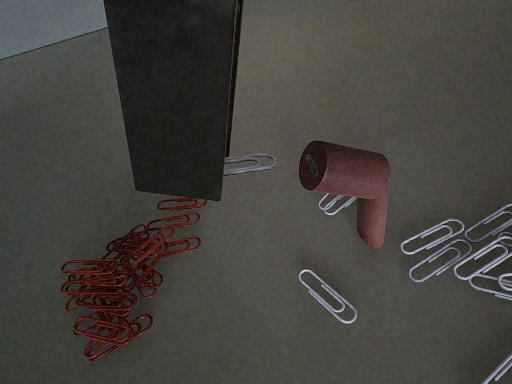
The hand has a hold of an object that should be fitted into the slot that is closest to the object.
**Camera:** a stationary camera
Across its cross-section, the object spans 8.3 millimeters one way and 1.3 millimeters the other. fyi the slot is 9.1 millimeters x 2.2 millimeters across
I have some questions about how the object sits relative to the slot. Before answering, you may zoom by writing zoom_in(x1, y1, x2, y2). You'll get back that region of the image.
zoom_in(210, 100, 350, 240)
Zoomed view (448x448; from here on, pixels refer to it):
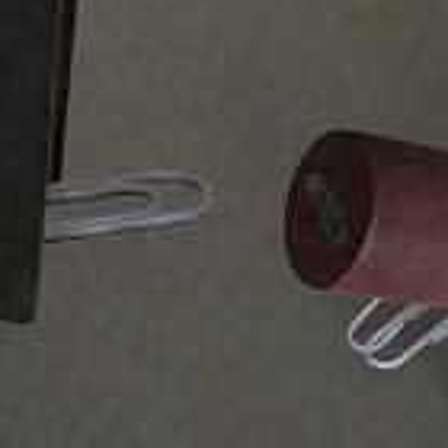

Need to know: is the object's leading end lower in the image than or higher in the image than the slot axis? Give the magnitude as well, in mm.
lower, 0.1 mm

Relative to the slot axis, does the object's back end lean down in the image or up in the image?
down

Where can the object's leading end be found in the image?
x=211, y=189

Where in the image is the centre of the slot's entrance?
x=326, y=208

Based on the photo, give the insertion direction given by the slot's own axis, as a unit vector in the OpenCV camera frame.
[0.90, 0.11, 0.41]

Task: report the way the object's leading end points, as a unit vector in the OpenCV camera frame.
[0.93, -0.17, 0.32]

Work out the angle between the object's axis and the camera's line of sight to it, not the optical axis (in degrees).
67 degrees

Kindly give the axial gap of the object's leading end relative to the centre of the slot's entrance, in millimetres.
14.3 mm

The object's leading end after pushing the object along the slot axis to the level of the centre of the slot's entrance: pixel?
x=327, y=209

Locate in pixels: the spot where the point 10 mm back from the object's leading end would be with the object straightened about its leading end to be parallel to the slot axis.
x=123, y=174
